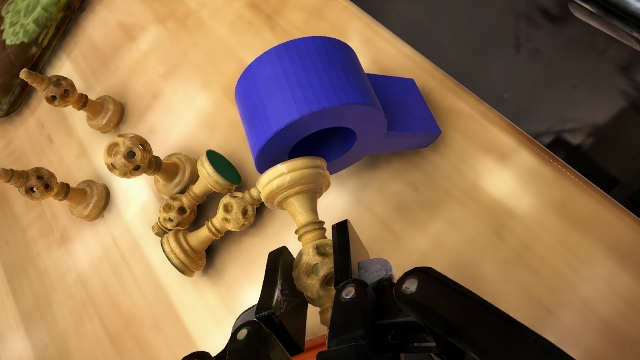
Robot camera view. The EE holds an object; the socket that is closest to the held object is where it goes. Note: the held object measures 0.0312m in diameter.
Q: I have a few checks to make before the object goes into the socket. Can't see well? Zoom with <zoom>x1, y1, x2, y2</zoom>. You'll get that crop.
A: <zoom>140, 80, 420, 360</zoom>
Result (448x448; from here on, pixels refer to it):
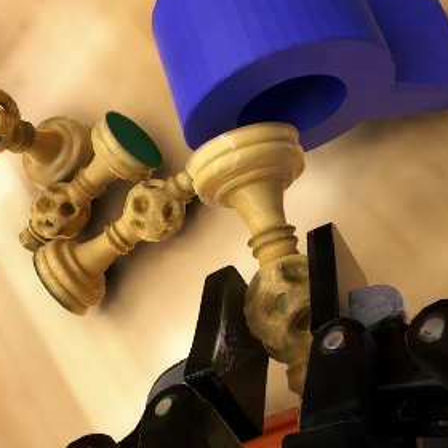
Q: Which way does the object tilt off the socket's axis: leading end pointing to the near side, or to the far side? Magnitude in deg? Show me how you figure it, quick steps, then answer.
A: Leading end at (242, 151)
50 mm back along its center line: (304, 332)
If it were straight, that would be at (304, 330)
The difference has a component of 2.8 px to the far side
At about 0.83 px/mm, that's 2.8 / 0.83 = 3.4 mm
Its back end leans asin(3.4 / 50) = 4° that way, so its leading end points to the near side
So: 4° to the near side
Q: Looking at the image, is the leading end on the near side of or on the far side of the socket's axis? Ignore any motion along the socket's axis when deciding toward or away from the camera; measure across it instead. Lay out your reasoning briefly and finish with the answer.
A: Leading end at (242, 151), socket at (292, 109)
Gap along the axis ≈ 8.8 mm
Pushed straight in, it lands at (233, 123)
Its miss has a component of 6.5 px to the near side
Scale that way ≈ 1.73 px/mm
Offset = 6.5 / 1.73 = 3.8 mm
So: Near side
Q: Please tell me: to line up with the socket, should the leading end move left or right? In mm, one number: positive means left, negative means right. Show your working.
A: Leading end at (242, 151), socket at (292, 109)
Gap along the axis ≈ 8.8 mm
Pushed straight in, it lands at (233, 123)
Its miss has a component of 60.5 px left
Scale that way ≈ 3.65 px/mm
Offset = 60.5 / 3.65 = 16.6 mm
So: -16.6
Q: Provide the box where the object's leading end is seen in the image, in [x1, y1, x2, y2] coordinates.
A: [185, 121, 298, 178]
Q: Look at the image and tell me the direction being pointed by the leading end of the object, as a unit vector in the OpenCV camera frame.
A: [-0.32, -0.88, 0.35]
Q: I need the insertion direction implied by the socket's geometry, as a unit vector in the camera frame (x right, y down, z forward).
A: [-0.32, -0.86, 0.41]
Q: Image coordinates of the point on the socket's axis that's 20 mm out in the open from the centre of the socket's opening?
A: (316, 171)
